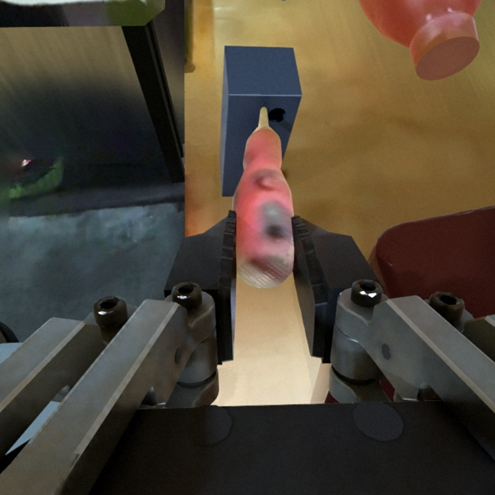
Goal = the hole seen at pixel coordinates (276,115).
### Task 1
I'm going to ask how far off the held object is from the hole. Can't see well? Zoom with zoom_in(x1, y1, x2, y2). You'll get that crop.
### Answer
zoom_in(220, 50, 330, 160)
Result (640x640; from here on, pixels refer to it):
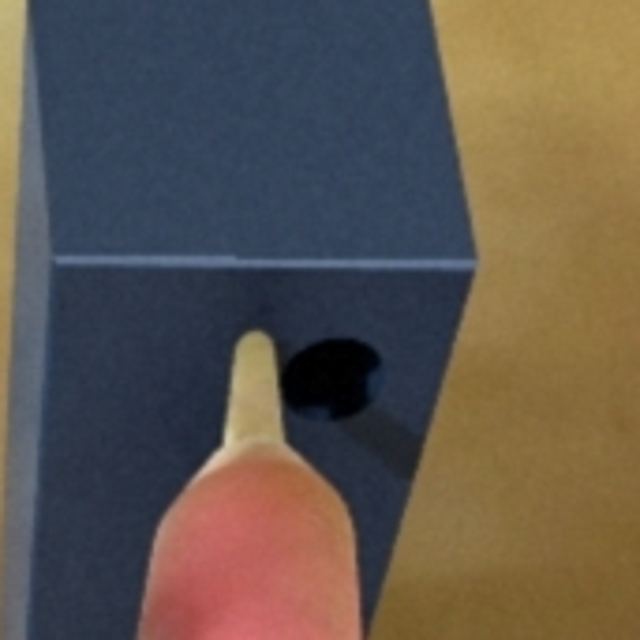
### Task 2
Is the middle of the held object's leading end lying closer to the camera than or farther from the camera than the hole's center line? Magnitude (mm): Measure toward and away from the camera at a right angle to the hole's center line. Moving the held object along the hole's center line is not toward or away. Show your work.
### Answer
Leading end at (254, 352), hole at (332, 380)
Gap along the axis ≈ 1.6 mm
Pushed straight in, it lands at (252, 336)
Its miss has a component of 57.9 px closer to the camera
Scale that way ≈ 8.89 px/mm
Offset = 57.9 / 8.89 = 6.5 mm
=> 6.5 mm closer
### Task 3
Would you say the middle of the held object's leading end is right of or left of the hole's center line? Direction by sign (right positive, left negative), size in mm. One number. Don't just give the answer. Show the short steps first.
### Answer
Leading end at (254, 352), hole at (332, 380)
Gap along the axis ≈ 1.6 mm
Pushed straight in, it lands at (252, 336)
Its miss has a component of 73.1 px left
Scale that way ≈ 12.4 px/mm
Offset = 73.1 / 12.4 = 5.9 mm
=> -5.9
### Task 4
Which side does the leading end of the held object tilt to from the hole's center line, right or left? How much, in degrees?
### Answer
3° right
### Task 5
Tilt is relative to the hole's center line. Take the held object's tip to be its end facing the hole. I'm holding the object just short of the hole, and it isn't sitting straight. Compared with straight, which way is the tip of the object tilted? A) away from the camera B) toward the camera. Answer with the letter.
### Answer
A
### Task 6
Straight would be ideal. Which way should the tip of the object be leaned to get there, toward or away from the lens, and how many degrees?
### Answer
Toward the lens, 15°
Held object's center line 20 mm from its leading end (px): (257, 505)
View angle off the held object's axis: 32°
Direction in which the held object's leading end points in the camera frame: [0.01, -0.79, 0.62]
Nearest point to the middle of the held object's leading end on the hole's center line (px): (334, 396)
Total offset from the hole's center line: 8.8 mm
